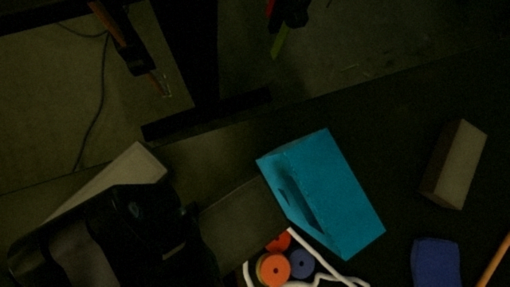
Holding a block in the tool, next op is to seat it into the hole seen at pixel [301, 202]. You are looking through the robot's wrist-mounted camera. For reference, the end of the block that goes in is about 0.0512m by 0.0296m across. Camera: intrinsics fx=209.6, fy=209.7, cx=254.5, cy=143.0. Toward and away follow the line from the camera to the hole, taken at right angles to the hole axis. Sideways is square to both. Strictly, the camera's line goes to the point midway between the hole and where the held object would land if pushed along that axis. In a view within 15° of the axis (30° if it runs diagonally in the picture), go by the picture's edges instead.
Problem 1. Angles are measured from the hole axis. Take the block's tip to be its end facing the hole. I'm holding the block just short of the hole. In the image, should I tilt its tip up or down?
Down
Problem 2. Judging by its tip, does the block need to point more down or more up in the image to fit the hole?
down
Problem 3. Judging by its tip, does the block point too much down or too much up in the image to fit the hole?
up
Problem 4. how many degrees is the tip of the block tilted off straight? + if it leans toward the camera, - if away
-4°
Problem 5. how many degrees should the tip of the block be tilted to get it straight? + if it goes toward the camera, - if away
+4°
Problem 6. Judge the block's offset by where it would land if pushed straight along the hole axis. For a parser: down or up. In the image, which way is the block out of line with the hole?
up
